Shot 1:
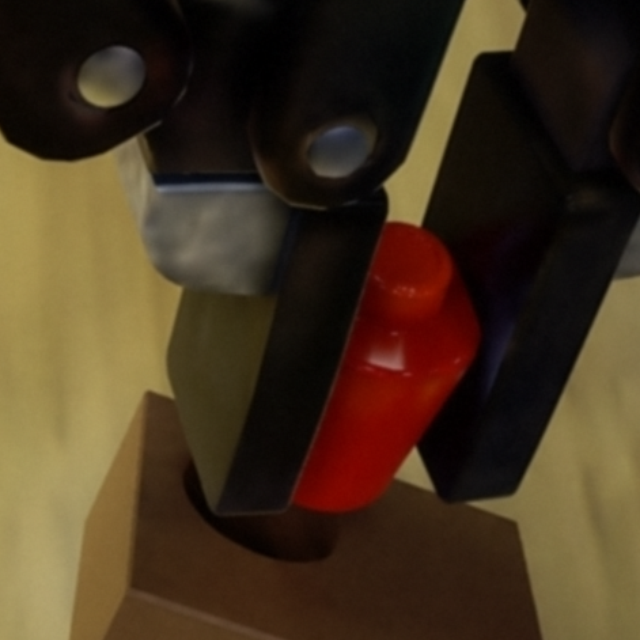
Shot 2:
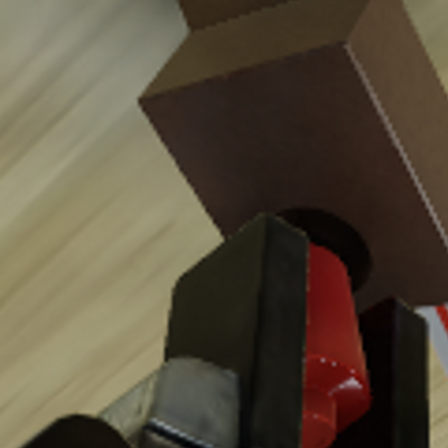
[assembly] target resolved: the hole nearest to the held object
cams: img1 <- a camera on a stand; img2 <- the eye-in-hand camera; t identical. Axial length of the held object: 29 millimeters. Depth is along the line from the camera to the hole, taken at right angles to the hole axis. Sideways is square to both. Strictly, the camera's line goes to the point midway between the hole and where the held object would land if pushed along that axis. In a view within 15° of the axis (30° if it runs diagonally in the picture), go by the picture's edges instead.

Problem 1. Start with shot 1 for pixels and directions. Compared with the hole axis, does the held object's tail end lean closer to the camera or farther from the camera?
Closer
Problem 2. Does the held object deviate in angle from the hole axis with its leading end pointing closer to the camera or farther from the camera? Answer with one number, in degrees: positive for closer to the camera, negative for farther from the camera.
-21
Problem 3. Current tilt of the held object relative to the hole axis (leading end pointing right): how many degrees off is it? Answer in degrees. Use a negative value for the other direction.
3
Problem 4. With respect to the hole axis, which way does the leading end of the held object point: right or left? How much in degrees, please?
Right, 3°
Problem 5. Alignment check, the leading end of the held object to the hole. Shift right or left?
Left
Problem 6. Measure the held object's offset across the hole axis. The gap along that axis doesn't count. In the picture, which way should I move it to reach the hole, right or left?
left
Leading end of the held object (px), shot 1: [319, 450]
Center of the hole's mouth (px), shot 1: [261, 504]
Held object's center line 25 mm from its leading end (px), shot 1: [393, 283]
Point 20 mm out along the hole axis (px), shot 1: [344, 349]
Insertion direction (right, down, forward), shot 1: [-0.34, 0.73, 0.59]
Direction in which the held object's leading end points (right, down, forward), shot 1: [-0.14, 0.53, 0.84]
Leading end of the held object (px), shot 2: [295, 280]
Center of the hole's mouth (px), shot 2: [316, 253]
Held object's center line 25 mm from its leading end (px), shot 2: [301, 415]
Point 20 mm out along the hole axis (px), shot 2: [270, 346]
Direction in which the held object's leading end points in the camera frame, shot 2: [-0.04, -0.70, 0.71]
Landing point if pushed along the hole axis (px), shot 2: [315, 240]
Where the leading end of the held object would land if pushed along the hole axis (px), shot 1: [282, 517]
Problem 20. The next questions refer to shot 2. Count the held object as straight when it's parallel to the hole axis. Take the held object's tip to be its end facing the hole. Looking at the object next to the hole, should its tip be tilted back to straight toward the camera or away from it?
Its tip should be tilted back toward the camera.
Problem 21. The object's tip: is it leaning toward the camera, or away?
away
